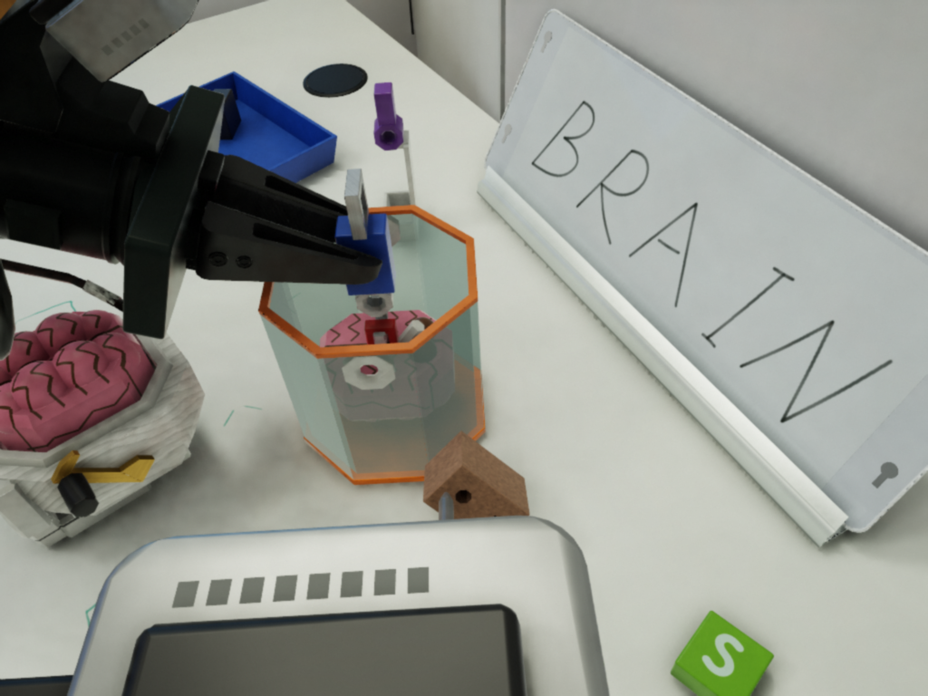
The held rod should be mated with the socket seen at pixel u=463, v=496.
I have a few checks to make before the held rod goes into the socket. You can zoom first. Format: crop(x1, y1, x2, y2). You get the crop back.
crop(390, 420, 490, 520)
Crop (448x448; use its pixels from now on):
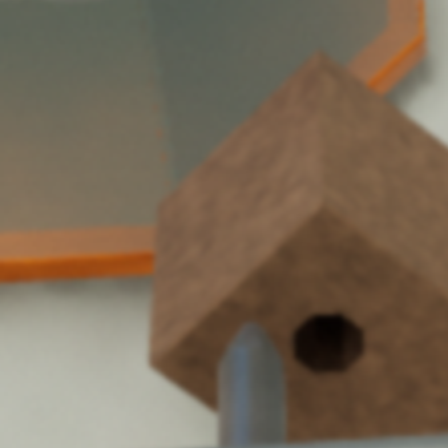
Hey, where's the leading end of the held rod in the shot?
x=251, y=330
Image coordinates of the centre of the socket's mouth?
x=328, y=343
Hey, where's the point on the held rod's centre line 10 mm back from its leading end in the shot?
x=251, y=391
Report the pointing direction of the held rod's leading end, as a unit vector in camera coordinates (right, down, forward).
[-0.03, -0.39, 0.92]
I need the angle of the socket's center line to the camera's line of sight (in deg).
37
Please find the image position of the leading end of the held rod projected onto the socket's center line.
x=329, y=398
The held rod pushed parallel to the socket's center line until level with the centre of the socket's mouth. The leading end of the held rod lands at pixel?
x=251, y=276
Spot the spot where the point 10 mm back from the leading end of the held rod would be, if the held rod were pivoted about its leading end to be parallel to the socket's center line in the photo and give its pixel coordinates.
x=250, y=395
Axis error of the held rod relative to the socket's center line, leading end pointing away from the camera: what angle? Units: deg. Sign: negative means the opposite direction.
2
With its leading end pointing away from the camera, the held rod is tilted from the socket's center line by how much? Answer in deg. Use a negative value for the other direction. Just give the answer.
2
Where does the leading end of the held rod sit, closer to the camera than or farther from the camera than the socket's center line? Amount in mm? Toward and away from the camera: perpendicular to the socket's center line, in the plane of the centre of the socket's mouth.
8.1 mm closer
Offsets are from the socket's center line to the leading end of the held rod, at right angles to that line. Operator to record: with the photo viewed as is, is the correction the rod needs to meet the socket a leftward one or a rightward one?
Rightward
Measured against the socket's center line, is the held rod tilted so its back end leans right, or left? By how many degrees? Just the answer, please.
1 degree right
